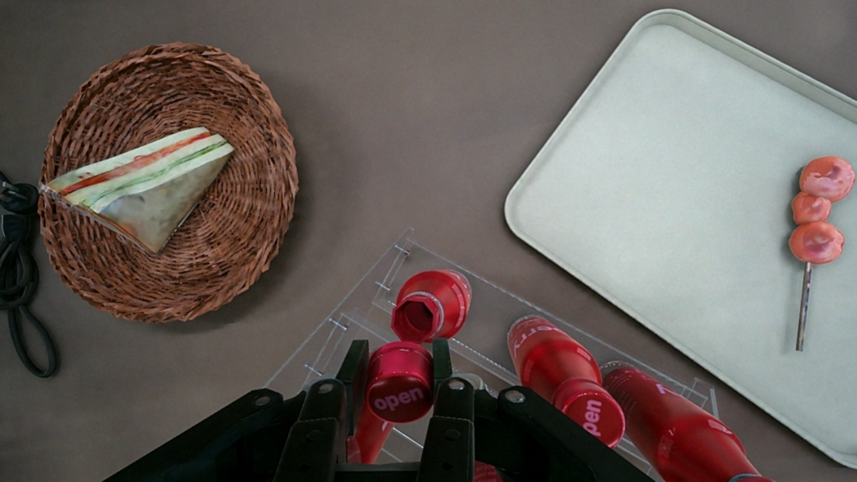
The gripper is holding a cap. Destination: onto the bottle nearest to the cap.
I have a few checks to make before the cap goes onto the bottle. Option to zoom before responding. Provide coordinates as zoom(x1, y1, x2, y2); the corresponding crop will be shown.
zoom(310, 292, 500, 482)
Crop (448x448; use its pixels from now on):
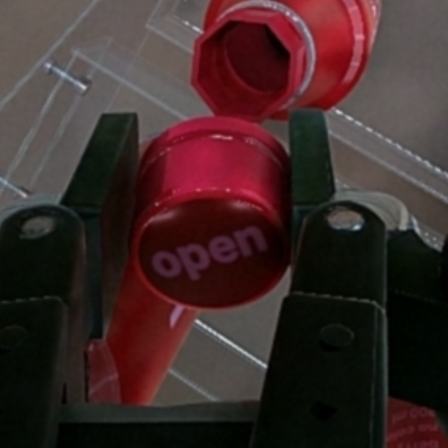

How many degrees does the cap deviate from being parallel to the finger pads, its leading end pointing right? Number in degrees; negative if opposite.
0

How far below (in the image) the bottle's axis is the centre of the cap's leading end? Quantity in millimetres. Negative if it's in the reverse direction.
+17.8

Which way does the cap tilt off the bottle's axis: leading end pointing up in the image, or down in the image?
Up

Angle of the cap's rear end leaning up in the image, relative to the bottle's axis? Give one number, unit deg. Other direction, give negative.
-27

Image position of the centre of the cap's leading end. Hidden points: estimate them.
(216, 179)

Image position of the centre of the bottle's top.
(243, 67)

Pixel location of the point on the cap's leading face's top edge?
(214, 115)

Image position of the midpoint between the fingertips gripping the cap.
(219, 164)

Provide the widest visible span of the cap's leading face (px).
156 px

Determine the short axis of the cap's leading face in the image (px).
123 px

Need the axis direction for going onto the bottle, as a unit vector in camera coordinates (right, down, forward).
[0.15, 0.08, 0.99]

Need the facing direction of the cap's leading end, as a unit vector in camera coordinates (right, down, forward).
[-0.02, -0.37, 0.93]

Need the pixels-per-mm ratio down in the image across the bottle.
4.8

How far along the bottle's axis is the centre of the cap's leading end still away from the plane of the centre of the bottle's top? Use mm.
Hard to tell when looking along the axis: about 4 to 22 mm. A side view would help.

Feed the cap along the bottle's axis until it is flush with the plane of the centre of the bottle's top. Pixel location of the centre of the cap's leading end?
(237, 153)

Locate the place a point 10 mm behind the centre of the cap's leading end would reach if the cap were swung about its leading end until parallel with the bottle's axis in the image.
(203, 196)
